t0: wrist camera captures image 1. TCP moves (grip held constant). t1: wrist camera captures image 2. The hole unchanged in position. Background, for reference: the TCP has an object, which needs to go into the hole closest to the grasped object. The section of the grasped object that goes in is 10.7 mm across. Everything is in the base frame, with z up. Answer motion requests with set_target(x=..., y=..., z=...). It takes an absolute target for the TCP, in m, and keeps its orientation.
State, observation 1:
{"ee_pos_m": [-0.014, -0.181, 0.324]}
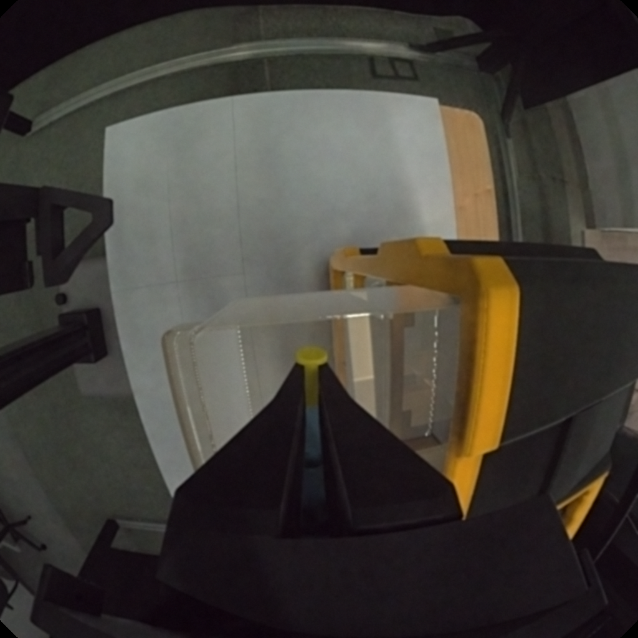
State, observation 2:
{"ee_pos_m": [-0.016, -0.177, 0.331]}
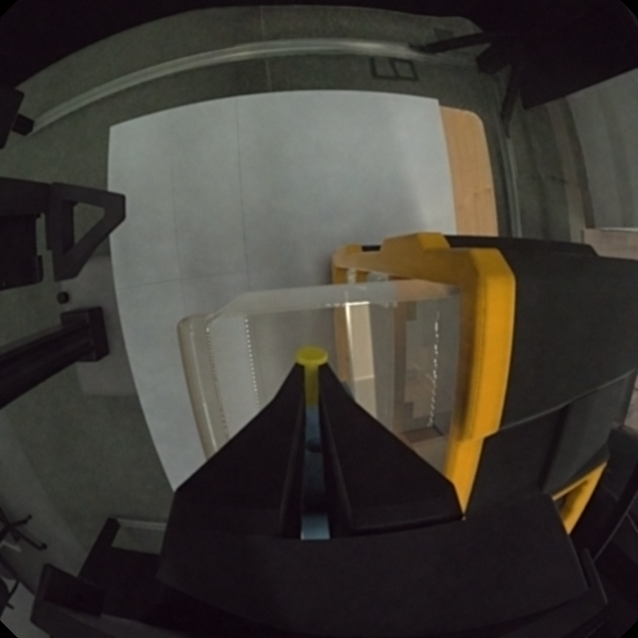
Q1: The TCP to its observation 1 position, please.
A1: set_target(x=-0.014, y=-0.181, z=0.324)
